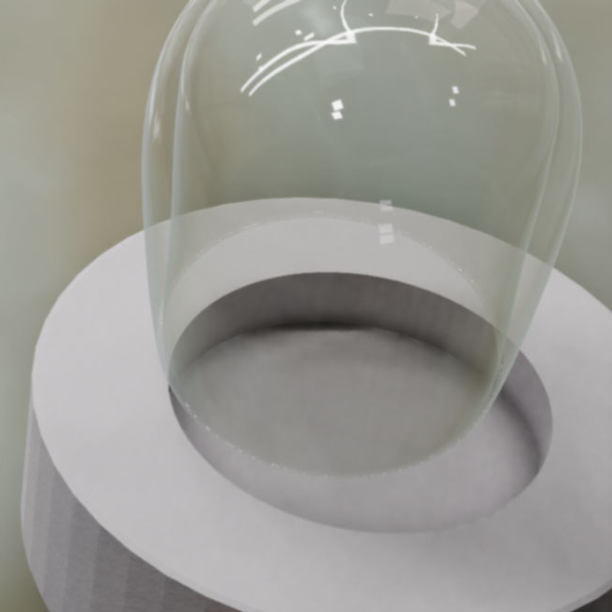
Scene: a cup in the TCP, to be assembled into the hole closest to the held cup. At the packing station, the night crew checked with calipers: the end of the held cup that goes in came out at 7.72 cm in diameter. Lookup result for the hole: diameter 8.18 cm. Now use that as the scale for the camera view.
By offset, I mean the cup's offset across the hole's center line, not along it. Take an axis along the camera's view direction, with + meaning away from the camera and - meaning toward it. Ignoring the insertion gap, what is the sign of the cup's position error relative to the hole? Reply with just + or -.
+

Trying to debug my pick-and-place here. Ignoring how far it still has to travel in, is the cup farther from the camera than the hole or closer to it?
Farther

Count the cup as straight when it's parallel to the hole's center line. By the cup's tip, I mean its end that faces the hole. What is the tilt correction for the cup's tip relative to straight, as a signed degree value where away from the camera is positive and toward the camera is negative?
-10°

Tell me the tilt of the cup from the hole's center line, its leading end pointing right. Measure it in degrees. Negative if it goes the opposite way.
1
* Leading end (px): (330, 341)
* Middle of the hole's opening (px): (361, 394)
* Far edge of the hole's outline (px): (383, 277)
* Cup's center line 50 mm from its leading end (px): (356, 173)
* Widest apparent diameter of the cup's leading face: 350 px
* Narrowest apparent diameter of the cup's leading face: 263 px
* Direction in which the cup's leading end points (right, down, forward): [-0.07, 0.64, 0.76]
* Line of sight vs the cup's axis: 41 degrees
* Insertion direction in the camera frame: [-0.13, 0.75, 0.65]
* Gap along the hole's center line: 9.2 mm
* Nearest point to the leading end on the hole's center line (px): (368, 361)
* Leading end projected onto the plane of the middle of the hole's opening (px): (324, 373)
